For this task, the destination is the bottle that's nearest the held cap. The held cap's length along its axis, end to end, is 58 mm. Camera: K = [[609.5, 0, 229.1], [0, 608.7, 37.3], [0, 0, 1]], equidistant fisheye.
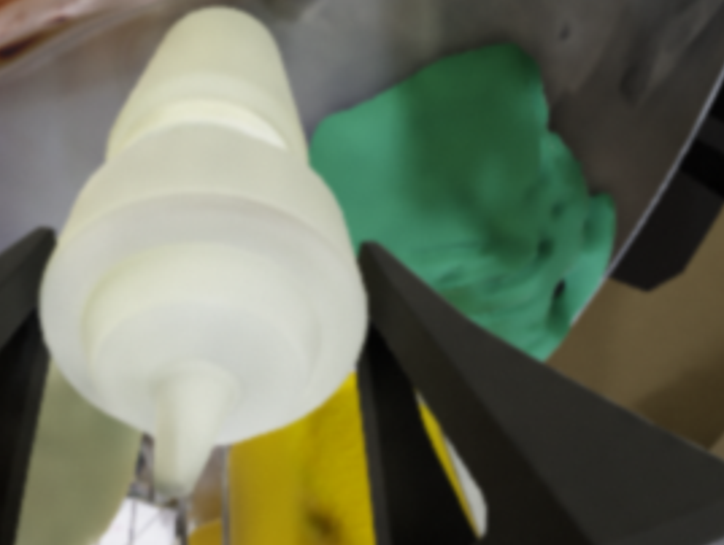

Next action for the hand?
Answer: Shift the held cap 2 mm left and 7 mm farther from the camera. Then slide it straight on.

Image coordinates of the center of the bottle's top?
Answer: [201, 215]

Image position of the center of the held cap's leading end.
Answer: [206, 259]

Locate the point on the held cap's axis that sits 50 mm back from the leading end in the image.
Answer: [192, 465]

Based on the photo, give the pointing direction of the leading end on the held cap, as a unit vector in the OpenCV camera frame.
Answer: [0.00, -0.20, 0.98]

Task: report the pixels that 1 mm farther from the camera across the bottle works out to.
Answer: 3.6

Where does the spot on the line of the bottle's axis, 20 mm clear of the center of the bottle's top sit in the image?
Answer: [196, 258]

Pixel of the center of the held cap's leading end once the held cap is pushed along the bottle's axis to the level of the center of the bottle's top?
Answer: [213, 189]
